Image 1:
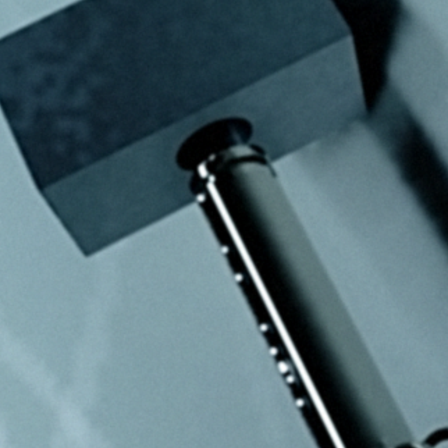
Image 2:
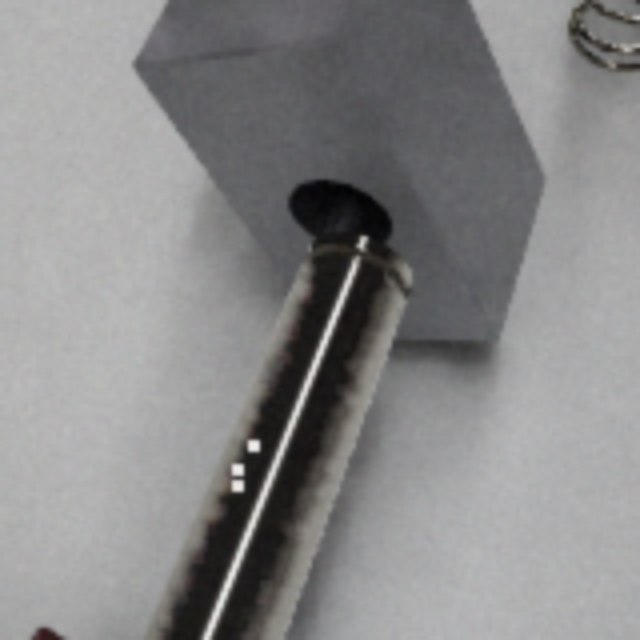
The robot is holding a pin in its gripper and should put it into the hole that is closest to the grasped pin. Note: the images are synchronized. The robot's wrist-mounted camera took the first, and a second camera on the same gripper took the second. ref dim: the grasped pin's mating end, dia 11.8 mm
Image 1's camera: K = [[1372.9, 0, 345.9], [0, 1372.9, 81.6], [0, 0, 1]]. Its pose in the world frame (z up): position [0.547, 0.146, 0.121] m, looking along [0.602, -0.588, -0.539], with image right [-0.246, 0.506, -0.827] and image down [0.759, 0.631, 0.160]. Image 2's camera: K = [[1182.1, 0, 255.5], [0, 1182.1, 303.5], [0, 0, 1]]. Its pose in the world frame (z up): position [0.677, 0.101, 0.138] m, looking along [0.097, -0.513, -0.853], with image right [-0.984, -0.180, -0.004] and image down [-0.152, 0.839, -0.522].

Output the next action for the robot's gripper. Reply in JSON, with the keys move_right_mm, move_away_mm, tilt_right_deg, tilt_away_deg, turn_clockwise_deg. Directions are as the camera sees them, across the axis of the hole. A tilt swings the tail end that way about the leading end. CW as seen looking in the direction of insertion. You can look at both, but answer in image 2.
{"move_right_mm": -4.1, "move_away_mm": 3.6, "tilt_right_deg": 1, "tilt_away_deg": 1, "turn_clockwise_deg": 0}
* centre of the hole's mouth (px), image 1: (214, 144)
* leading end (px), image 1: (226, 169)
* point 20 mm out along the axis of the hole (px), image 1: (273, 253)
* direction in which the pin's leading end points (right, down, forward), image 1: [-0.44, -0.76, 0.48]
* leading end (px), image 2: (361, 265)
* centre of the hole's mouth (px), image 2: (339, 216)
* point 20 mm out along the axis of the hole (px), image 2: (281, 361)
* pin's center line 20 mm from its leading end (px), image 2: (299, 421)
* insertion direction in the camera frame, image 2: [0.34, -0.80, 0.49]
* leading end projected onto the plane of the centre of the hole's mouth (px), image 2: (381, 212)
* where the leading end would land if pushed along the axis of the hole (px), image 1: (205, 128)
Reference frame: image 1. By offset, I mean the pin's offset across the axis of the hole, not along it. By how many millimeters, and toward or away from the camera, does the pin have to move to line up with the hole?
5 mm away from the camera.
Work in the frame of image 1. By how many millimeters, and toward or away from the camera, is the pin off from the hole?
5 mm toward the camera.
